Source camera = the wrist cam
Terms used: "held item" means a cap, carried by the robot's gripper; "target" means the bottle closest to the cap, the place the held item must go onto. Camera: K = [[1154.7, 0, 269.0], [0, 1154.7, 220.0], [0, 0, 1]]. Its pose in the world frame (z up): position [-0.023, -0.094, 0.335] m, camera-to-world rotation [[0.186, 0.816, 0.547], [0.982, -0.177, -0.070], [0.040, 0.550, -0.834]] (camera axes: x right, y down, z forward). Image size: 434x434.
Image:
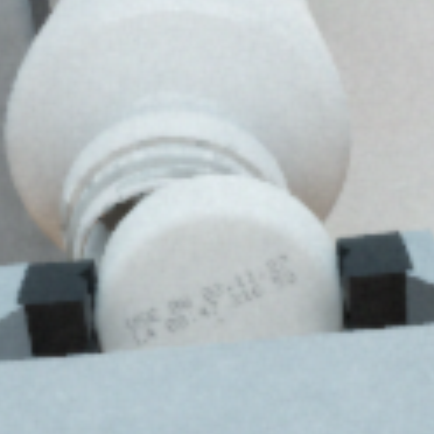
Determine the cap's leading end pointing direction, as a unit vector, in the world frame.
[0.19, -0.04, -0.98]
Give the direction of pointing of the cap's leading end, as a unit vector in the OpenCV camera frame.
[-0.05, -0.37, 0.93]
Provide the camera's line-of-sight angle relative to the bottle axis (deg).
36°
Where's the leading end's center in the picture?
(220, 286)
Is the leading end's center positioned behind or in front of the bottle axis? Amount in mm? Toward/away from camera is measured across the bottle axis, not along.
In front, 1 mm
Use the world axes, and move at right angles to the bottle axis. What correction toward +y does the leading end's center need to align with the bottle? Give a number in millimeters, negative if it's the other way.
-8
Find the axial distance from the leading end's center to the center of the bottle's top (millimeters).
6 mm
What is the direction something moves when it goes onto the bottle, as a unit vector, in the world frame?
[0.00, 0.00, -1.00]
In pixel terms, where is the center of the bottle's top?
(173, 268)
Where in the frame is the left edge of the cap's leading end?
(99, 284)
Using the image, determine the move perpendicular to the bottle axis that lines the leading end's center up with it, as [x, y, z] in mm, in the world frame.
[-0.9, -7.6, 0.0]
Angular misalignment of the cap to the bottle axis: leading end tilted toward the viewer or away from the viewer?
Away
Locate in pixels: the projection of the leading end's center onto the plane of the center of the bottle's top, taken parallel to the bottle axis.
(220, 265)
